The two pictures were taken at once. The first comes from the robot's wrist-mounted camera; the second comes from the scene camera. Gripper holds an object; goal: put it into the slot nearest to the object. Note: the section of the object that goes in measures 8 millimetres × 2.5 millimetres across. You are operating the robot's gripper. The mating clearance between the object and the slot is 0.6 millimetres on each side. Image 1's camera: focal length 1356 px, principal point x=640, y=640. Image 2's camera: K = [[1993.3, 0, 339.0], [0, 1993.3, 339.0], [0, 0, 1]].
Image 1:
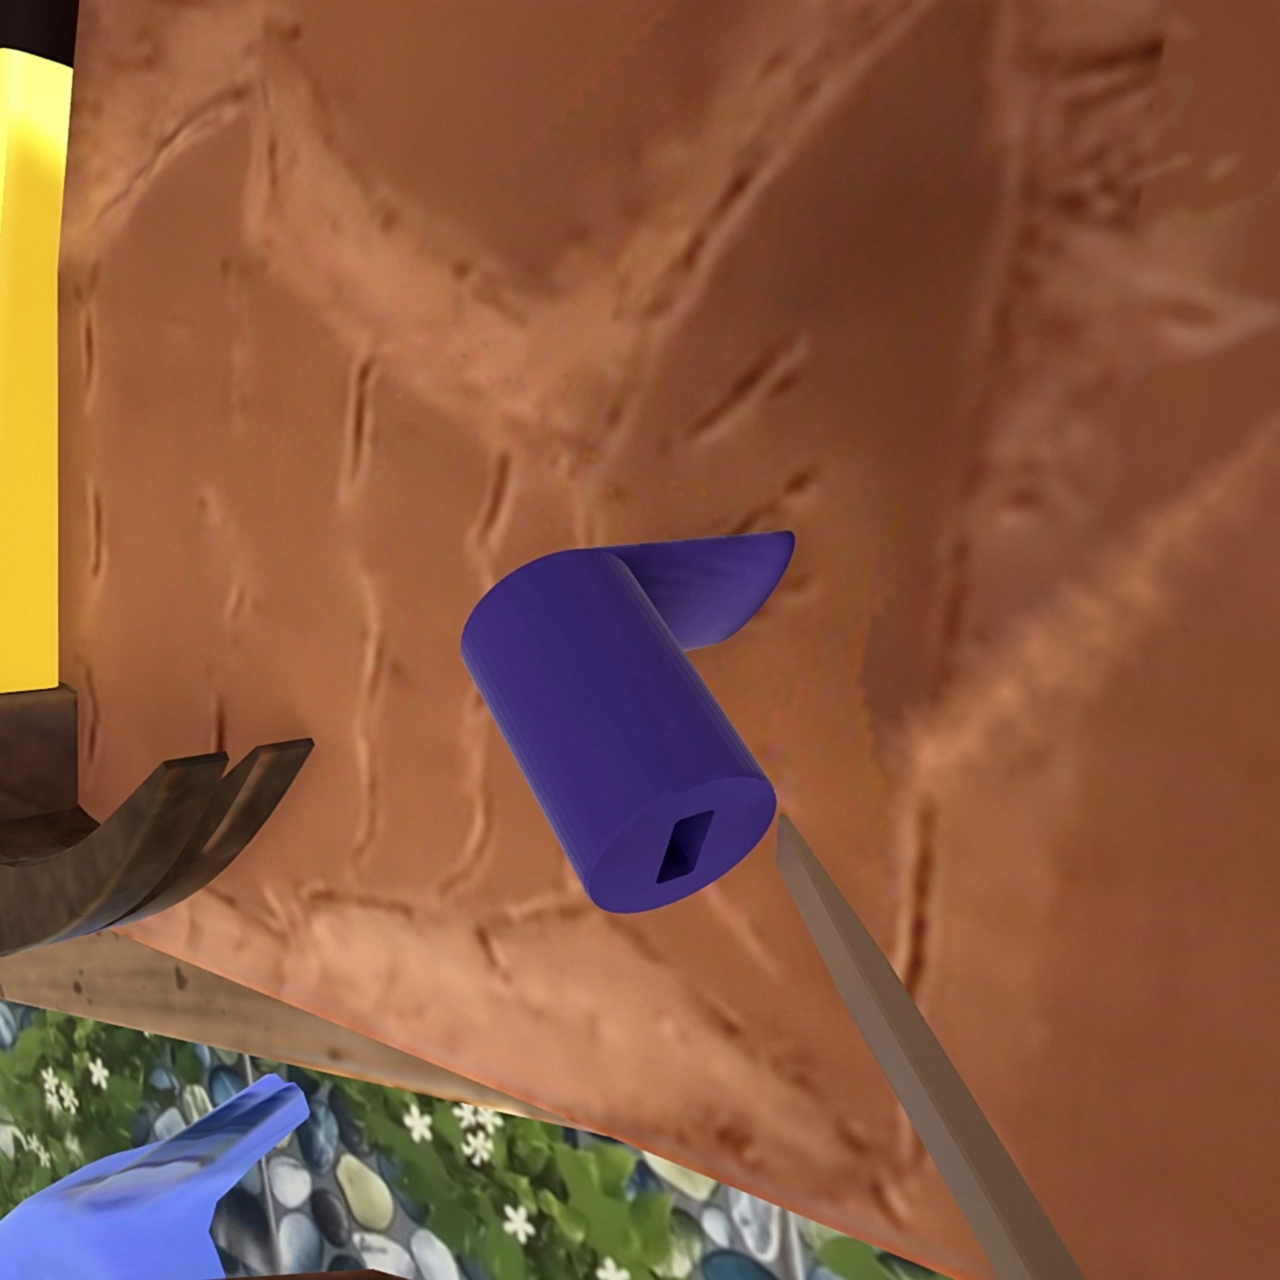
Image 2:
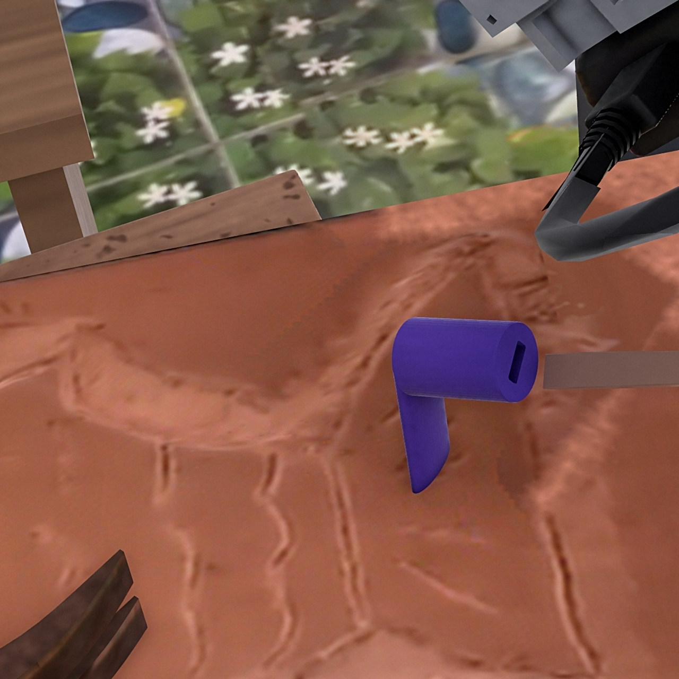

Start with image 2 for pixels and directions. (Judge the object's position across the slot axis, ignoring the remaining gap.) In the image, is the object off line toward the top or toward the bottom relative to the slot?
Toward the bottom

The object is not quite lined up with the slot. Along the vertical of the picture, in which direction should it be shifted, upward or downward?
Upward

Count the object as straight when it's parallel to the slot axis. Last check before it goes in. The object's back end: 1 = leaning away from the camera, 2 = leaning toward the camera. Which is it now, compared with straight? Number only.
2

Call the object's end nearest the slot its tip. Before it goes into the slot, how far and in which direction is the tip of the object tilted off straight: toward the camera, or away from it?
3° away from the camera

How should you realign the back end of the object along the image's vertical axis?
Tilt it down

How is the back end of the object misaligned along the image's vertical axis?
Tilted up

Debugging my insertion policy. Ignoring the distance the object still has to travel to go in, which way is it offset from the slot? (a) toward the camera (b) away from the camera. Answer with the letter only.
b

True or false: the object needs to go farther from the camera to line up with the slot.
False

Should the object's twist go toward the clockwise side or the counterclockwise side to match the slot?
clockwise
